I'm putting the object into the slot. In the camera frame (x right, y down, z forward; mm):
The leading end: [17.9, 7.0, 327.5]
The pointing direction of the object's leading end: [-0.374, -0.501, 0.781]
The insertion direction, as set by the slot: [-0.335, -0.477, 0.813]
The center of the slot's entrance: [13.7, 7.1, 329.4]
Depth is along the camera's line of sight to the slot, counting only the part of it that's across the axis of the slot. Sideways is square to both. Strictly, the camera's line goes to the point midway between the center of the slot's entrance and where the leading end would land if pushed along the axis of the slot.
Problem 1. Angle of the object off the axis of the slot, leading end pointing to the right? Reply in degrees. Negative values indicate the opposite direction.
-1
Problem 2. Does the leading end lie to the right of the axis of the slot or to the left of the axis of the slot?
right
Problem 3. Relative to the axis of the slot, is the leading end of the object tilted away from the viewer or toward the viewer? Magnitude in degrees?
3 degrees toward
